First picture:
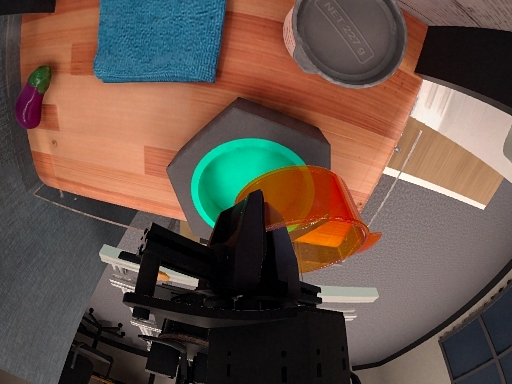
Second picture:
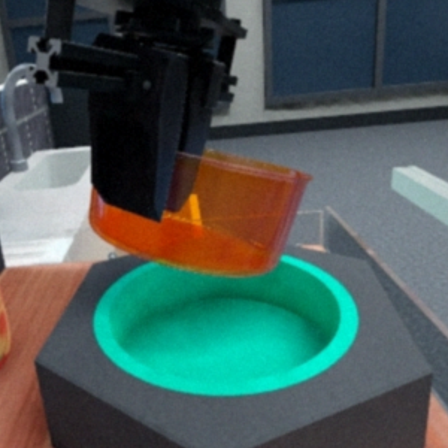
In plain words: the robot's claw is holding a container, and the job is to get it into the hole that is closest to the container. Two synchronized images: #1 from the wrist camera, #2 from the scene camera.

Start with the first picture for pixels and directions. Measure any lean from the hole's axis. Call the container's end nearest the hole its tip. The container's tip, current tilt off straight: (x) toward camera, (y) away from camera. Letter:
x
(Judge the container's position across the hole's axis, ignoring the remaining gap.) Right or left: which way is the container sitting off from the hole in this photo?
right
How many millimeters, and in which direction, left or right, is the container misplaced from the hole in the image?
27 mm, right
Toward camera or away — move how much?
4 mm away from the camera.
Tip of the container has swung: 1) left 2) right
1
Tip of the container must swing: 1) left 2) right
2
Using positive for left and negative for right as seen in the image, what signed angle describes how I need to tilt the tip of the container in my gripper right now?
-4°
